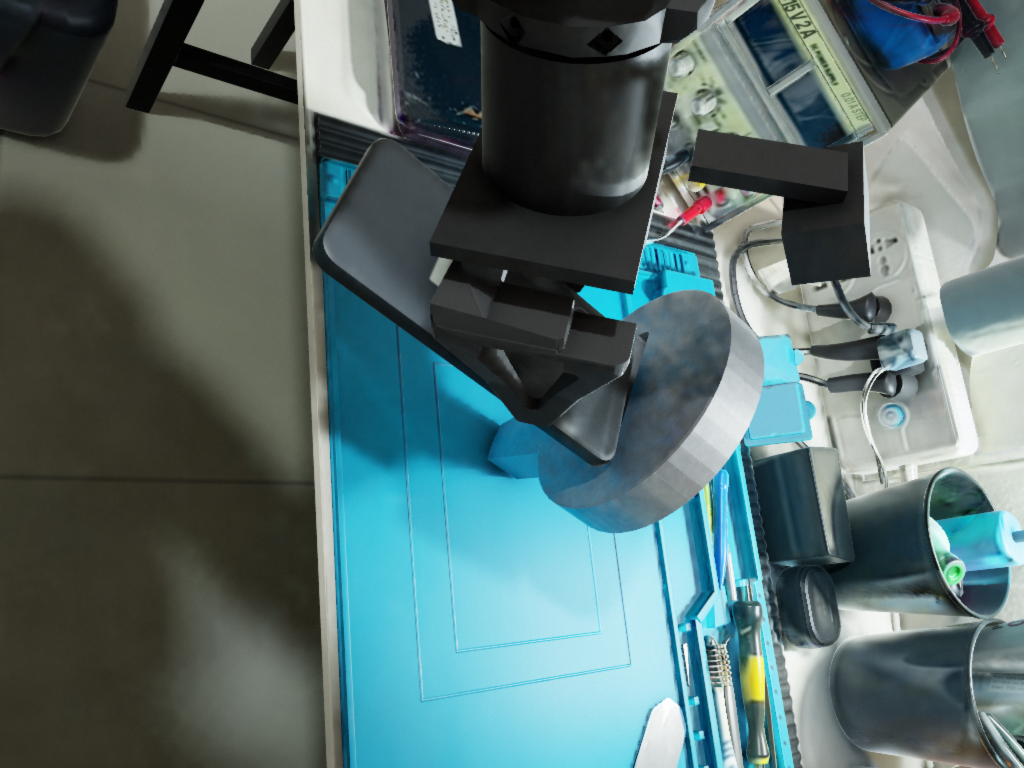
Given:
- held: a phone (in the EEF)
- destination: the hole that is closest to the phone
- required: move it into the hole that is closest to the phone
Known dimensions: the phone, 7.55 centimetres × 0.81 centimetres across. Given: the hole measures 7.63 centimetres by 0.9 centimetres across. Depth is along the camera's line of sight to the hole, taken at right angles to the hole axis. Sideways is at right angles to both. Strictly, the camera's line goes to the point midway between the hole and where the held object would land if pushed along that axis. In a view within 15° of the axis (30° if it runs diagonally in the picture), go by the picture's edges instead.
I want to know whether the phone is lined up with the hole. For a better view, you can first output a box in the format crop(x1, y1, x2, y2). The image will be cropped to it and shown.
crop(180, 80, 710, 610)
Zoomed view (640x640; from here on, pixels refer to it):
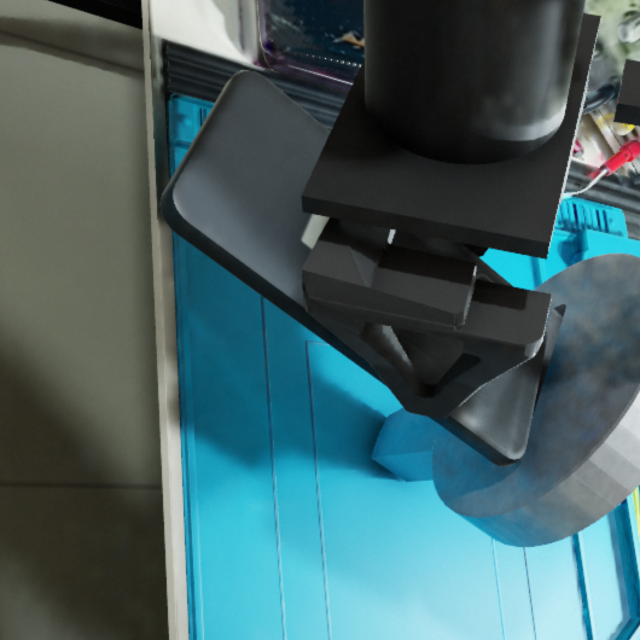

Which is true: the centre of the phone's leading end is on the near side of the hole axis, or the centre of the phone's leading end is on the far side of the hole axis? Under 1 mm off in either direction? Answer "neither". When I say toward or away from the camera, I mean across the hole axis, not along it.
Near side

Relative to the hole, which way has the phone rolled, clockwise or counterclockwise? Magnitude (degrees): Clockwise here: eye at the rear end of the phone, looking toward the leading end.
Counterclockwise, 7°

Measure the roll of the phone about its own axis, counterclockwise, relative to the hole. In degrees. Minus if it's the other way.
7

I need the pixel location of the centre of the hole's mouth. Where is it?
[537, 378]

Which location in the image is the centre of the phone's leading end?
[532, 393]

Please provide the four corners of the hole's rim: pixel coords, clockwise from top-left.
[552, 308], [567, 301], [520, 458], [503, 462]

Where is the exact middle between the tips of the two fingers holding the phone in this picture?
[446, 327]

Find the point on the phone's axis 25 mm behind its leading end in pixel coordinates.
[487, 357]

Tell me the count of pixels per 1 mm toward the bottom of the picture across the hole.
2.5

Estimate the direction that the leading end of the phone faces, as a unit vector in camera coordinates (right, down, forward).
[0.73, 0.55, 0.41]

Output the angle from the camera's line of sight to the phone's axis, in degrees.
59°

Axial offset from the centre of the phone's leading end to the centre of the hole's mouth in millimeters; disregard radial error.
2.6 mm

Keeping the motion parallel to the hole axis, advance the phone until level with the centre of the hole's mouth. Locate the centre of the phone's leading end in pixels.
[537, 396]

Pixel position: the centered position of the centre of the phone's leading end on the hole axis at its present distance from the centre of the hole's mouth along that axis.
[532, 375]
